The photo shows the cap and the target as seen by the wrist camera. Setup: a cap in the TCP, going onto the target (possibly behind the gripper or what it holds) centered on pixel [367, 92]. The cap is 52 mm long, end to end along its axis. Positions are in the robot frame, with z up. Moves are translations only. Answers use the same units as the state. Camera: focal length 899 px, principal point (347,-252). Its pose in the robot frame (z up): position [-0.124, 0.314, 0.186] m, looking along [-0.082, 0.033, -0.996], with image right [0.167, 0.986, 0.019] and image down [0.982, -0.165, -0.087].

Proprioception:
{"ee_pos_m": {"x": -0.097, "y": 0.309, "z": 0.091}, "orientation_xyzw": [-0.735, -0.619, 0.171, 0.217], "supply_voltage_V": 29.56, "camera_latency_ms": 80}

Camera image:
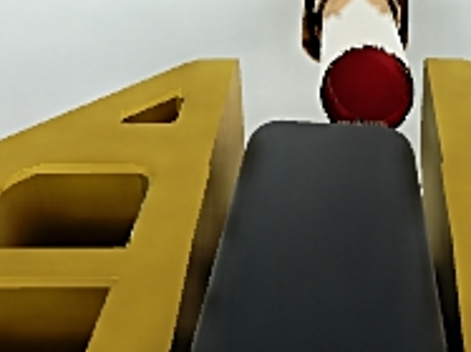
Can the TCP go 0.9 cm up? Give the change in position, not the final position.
{"x": 0.000, "y": 0.000, "z": 0.009}
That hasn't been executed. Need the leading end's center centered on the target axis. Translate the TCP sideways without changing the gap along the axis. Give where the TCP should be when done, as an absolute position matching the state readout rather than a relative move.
{"x": -0.104, "y": 0.314, "z": 0.091}
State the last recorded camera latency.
80 ms
